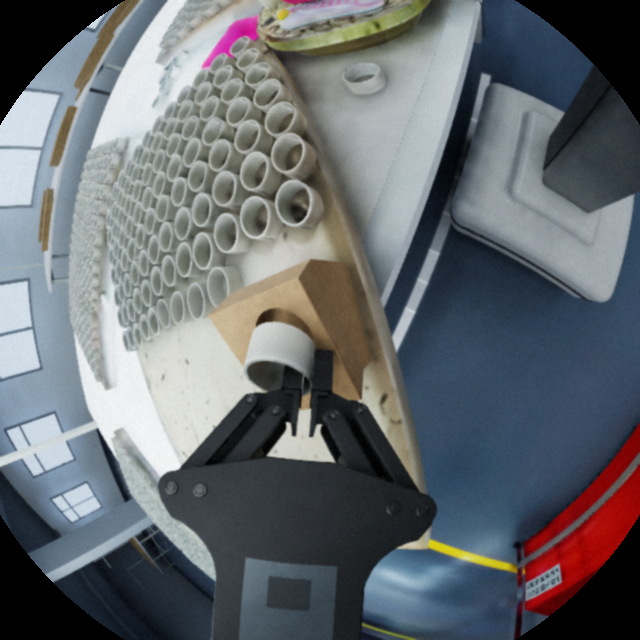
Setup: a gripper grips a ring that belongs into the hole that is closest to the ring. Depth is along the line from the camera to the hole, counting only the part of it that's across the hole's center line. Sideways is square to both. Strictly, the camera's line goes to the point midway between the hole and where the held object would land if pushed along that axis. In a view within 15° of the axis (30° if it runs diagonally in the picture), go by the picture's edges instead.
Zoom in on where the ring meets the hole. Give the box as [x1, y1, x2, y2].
[210, 250, 350, 390]
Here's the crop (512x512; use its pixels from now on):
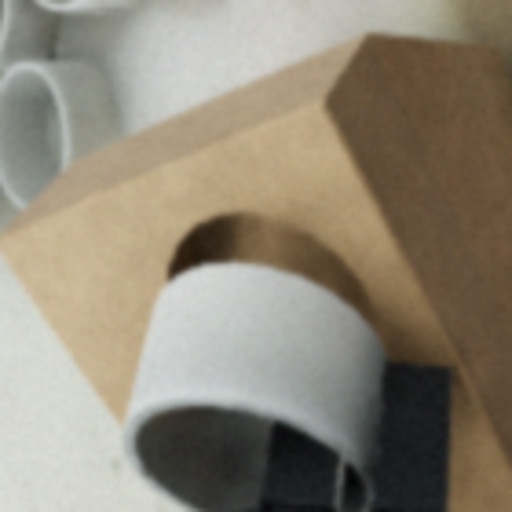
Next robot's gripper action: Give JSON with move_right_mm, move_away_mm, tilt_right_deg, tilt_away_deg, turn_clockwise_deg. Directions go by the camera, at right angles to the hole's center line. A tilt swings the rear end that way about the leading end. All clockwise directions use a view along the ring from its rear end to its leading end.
{"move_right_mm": -0.7, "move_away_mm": 1.7, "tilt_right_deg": -13, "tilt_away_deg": -14, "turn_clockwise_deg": 0}
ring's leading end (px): (272, 350)
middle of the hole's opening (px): (275, 332)
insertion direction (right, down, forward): [0.17, -0.51, 0.84]
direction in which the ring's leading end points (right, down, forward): [0.05, -0.76, 0.65]
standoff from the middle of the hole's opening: 5.5 mm
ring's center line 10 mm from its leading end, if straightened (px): (249, 402)
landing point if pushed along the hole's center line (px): (284, 325)
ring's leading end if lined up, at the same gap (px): (263, 357)
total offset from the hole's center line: 1.8 mm
